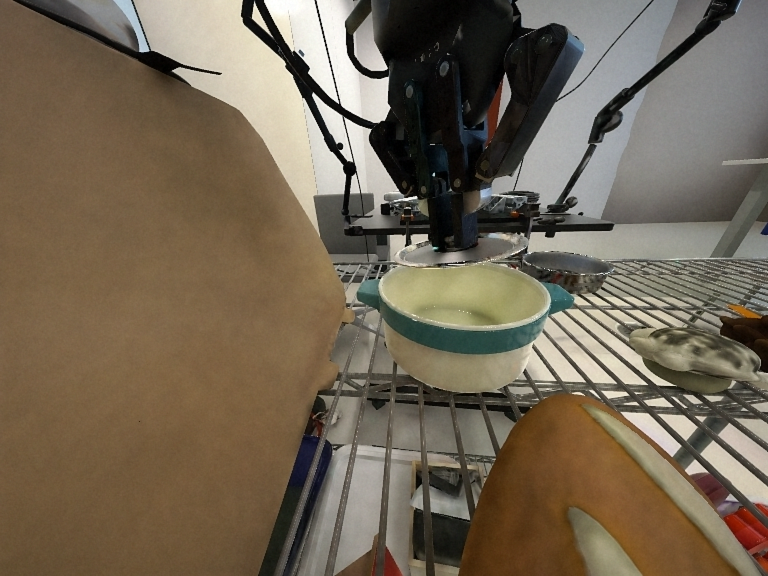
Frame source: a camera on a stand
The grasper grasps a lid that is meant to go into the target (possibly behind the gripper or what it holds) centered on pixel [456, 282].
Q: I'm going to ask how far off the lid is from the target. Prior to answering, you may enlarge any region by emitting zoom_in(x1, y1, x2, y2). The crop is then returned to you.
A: zoom_in(320, 140, 600, 420)
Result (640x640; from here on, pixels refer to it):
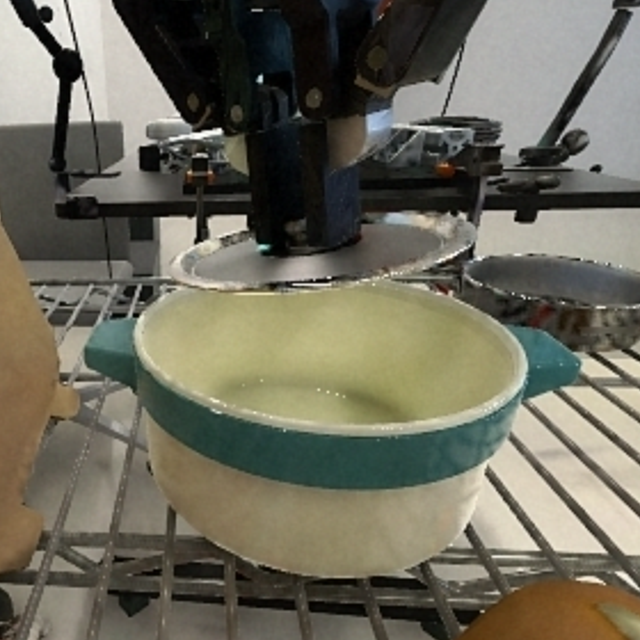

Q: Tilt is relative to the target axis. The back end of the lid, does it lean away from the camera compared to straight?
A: Yes

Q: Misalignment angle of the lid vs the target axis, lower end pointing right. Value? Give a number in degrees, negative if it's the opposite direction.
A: 9.1

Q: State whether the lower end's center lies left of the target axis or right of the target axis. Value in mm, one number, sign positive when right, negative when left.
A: -3

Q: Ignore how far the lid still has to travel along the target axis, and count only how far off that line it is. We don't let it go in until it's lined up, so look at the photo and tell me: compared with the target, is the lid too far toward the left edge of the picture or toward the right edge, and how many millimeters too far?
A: Toward the left edge, 3 mm

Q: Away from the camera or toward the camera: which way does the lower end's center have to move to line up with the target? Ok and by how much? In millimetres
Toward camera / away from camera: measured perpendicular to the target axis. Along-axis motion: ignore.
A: 9 mm toward

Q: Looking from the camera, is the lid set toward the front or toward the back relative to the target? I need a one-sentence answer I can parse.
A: It is set toward the back.

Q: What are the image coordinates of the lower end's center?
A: [308, 255]

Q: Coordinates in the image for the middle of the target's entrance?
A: [311, 324]

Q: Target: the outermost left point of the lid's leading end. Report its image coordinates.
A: [190, 268]

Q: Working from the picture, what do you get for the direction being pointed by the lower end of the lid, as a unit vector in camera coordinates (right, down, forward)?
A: [0.19, 0.92, 0.35]

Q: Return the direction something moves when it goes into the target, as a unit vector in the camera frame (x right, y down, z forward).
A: [0.05, 0.90, 0.43]

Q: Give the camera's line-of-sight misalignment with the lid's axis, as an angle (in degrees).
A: 75.7

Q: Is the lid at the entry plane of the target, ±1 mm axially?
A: no

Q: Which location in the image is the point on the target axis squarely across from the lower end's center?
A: [317, 263]

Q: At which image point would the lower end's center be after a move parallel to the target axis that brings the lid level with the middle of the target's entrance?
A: [303, 314]
